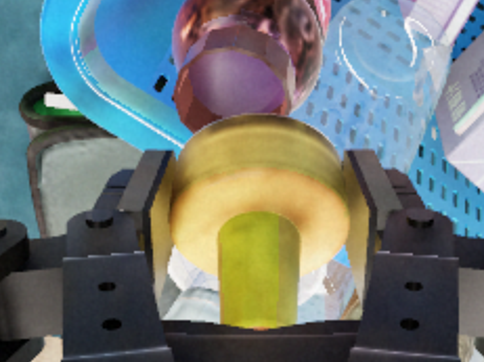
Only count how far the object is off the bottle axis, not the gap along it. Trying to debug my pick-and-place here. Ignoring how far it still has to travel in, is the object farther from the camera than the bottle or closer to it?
Closer
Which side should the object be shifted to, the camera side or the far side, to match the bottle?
The far side, 3.1 mm.
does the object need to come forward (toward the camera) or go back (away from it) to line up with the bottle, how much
back, 3.1 mm
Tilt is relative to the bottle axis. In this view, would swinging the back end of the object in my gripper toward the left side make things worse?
No
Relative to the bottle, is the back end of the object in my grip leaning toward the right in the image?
Yes
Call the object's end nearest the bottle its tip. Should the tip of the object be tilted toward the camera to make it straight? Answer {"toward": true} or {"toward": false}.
{"toward": false}
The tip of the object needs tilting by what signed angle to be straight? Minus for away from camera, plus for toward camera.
-8°
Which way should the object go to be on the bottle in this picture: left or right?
left
